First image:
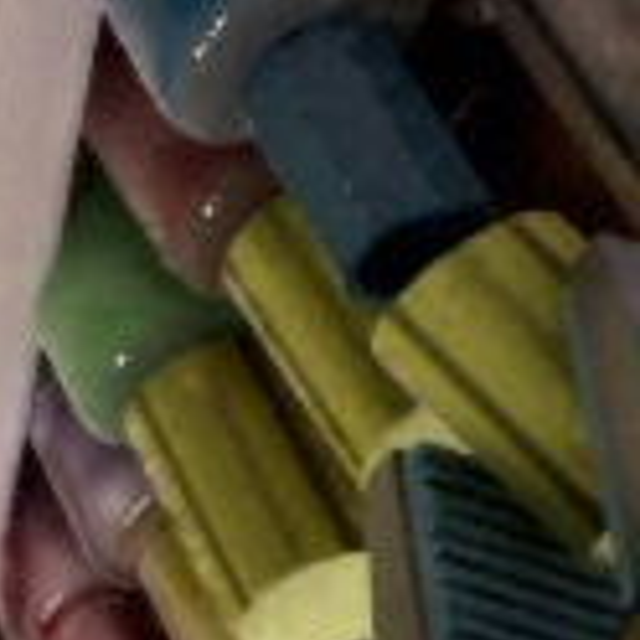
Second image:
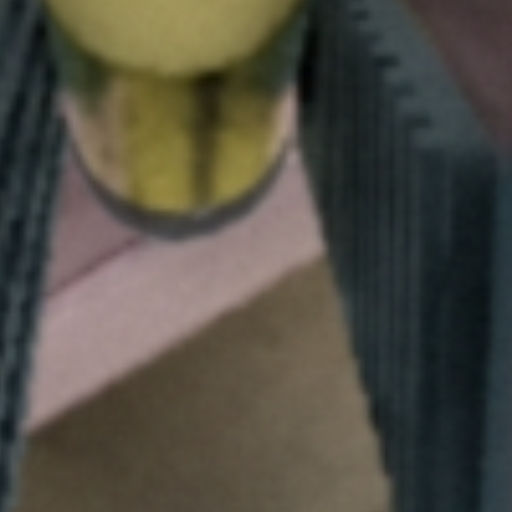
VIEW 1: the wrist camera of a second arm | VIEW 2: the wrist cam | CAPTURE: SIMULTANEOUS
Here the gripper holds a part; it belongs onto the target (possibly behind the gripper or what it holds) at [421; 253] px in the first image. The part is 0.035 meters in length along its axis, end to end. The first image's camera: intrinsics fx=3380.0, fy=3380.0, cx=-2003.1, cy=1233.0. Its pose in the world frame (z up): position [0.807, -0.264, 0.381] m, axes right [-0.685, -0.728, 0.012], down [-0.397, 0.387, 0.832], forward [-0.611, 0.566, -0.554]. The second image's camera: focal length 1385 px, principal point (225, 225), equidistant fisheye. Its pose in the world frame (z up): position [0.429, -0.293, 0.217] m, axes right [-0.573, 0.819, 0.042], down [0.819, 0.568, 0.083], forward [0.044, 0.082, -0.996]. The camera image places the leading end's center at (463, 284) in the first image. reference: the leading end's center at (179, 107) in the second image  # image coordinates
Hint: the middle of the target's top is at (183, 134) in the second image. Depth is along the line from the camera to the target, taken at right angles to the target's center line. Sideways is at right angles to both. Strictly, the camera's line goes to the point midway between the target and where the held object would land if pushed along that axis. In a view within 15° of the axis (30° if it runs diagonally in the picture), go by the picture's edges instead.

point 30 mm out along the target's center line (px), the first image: (534, 440)
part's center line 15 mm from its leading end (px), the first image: (557, 375)
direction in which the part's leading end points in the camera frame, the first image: [-0.34, -0.81, 0.48]
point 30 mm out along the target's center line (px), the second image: (187, 141)
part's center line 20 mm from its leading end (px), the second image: (176, 25)
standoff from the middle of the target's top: 5.0 mm
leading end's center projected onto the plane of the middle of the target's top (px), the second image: (178, 107)
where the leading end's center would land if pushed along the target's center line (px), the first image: (444, 254)
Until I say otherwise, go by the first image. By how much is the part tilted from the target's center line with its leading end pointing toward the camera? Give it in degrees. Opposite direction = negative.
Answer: 16
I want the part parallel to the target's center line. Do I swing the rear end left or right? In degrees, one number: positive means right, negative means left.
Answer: -11
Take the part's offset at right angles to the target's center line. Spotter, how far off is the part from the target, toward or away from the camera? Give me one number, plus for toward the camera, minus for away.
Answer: -2.1 mm
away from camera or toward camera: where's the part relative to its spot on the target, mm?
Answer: away from camera, 2.1 mm
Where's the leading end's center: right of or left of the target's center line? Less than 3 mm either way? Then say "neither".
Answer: neither
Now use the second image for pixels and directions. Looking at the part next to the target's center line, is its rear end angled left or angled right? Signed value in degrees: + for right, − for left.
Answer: -1
